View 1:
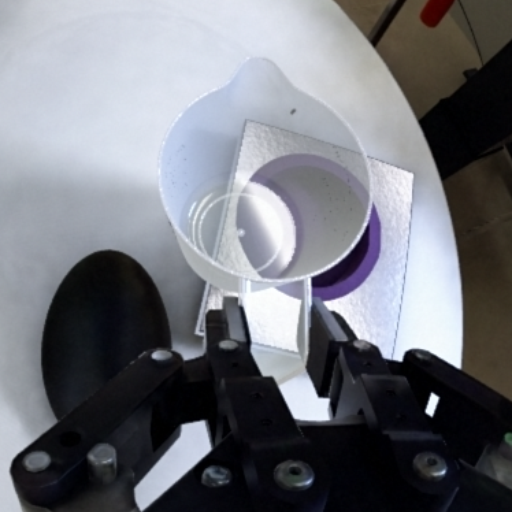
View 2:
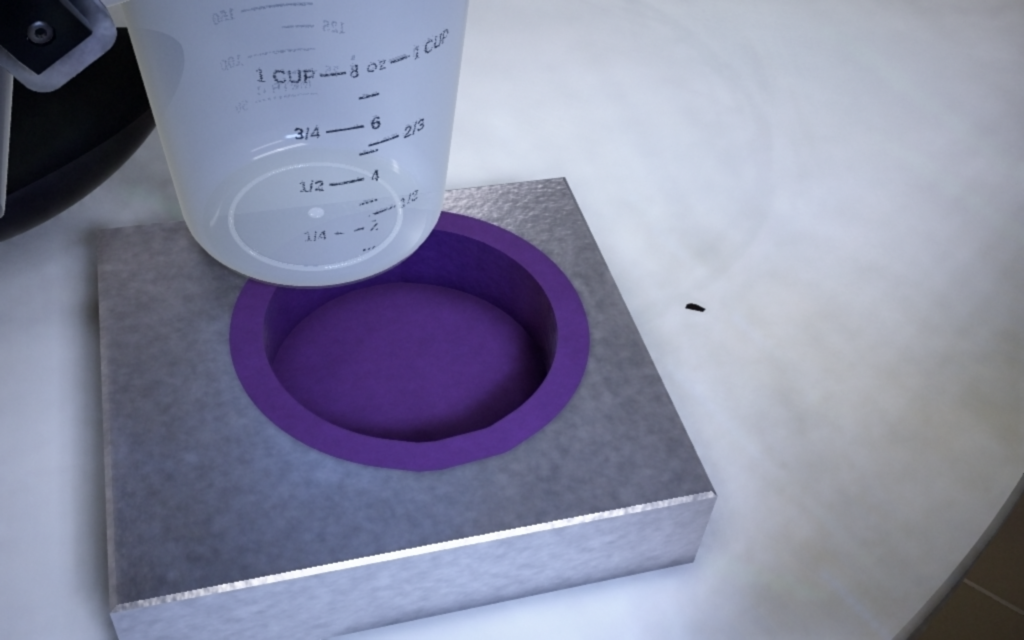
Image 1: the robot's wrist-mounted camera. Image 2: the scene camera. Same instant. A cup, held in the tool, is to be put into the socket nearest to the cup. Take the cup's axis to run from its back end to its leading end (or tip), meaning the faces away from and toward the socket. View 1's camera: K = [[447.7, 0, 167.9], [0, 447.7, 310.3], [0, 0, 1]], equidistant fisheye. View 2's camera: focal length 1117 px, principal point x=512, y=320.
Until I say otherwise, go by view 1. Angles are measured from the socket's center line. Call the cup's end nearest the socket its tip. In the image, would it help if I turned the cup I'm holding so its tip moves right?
No

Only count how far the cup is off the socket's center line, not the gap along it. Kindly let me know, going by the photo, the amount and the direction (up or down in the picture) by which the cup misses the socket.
Down, 7.7 mm

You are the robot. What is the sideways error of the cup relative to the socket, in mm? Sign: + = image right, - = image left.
-43.7 mm

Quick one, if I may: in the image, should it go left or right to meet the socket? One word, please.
right
